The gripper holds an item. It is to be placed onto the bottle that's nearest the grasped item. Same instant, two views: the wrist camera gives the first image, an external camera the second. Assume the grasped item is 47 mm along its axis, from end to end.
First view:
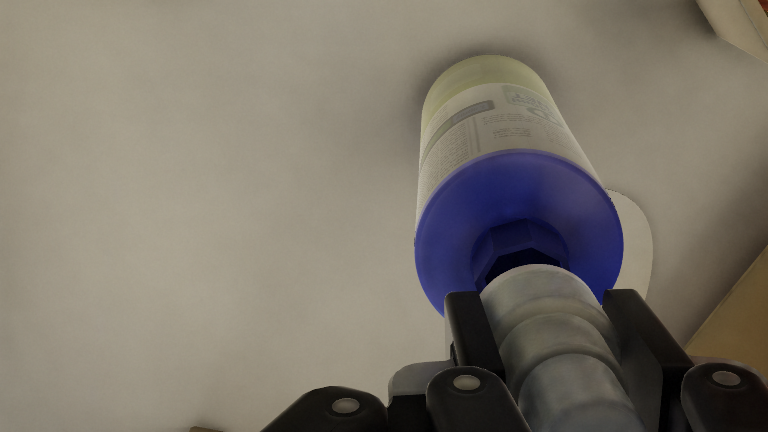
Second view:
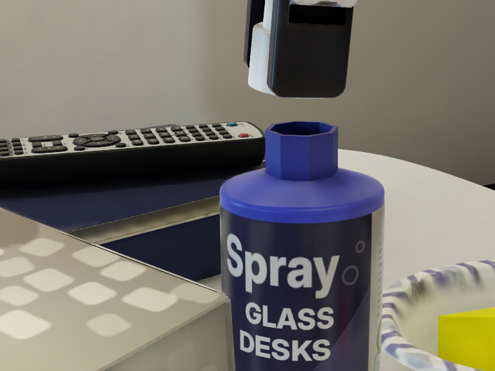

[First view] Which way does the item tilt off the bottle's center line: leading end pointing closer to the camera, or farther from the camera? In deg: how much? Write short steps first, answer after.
If it were straight, the item would be seen about 30° from end-on
It's seen about 26° from end-on
Its rear end leans 30 - 26 = 4° closer to the camera, so its leading end points farther from the camera
Answer: 4° farther
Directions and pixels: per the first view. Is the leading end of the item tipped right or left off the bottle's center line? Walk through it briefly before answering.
Leading end at [534, 325]
30 mm back along its center line: [566, 395]
If it were straight, that would be at [553, 410]
The difference has a component of 15.8 px right
At about 5.82 px/mm, that's 15.8 / 5.82 = 2.7 mm
Its rear end leans asin(2.7 / 30) = 5° that way, so its leading end points left
Answer: left
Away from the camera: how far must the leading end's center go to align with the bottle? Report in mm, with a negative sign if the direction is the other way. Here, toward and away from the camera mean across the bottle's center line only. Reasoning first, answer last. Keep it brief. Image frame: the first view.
The first view: leading end at [534, 325], bottle at [525, 287]
The second view: leading end at [293, 87], bottle at [301, 127]
Let g be the gap along the axis, d the offset away from the first view's camera, and s the offset to the right in the first view
s ≈ 0.1 mm
In the first view it looks 8.1 mm out along the axis: 0.46 g + 0.89 d = 8.1
In the second view it looks 12.0 mm out along the axis: 0.97 g - 0.11 d - 0.2 s = 12.0
Solving: g = 12.7 mm, d = 2.5 mm
Answer: -2.5
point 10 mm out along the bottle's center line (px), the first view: [530, 309]
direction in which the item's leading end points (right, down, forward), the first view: [-0.01, -0.28, 0.96]
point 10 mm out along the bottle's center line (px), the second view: [301, 95]
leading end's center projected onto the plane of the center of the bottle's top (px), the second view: [294, 129]
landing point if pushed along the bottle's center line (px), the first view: [527, 297]
